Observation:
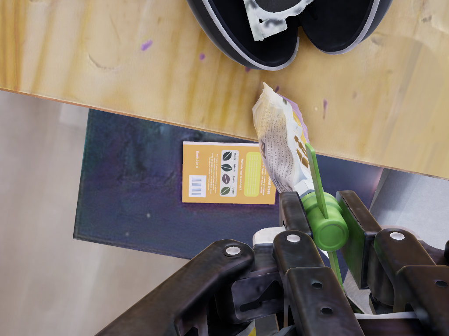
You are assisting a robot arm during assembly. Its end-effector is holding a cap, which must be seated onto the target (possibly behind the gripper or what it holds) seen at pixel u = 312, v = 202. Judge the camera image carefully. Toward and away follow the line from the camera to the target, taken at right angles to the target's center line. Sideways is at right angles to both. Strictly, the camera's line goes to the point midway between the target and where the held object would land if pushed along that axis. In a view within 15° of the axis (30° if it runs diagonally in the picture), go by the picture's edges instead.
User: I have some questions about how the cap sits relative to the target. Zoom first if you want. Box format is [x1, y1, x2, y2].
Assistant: [270, 170, 370, 270]
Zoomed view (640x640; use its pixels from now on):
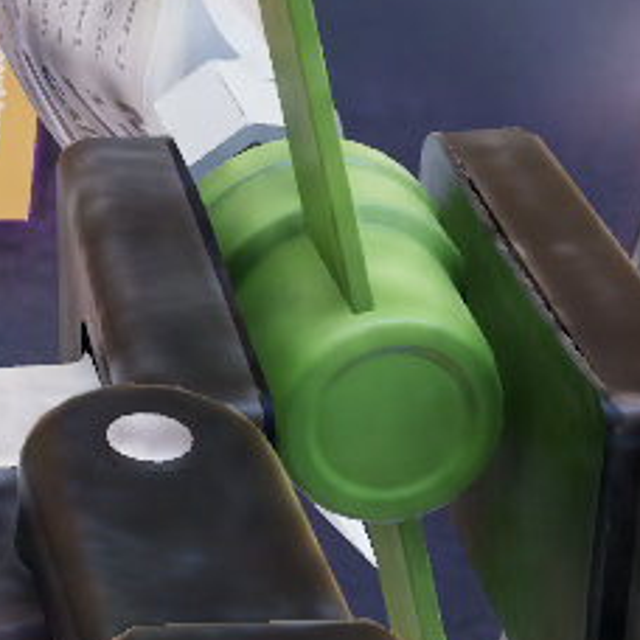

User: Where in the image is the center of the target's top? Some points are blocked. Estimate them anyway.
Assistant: (270,210)

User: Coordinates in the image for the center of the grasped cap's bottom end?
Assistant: (296,268)

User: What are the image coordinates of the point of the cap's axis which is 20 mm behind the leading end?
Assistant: (397,426)

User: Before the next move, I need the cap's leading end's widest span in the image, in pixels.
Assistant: 297 px

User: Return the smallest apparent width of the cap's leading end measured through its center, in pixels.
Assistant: 257 px

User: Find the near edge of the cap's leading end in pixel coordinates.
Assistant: (230,154)

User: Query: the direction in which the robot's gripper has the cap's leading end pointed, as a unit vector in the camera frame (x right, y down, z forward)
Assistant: [-0.07, -0.33, 0.94]

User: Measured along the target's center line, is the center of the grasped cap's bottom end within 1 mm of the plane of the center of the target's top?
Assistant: no

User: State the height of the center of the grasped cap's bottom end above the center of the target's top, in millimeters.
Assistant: 8 mm

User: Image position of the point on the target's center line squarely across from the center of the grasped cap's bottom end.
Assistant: (300,260)

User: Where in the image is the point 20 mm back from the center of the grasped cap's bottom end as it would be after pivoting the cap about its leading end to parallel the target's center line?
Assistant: (381,415)

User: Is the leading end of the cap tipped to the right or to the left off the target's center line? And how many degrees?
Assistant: left, 1°

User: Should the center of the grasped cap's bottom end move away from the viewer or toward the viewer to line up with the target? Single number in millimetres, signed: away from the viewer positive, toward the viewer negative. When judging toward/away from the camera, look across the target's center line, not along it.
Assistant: 0

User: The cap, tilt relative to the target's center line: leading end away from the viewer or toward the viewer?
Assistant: toward

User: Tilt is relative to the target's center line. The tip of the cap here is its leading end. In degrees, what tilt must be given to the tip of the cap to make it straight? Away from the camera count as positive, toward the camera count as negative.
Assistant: +3°
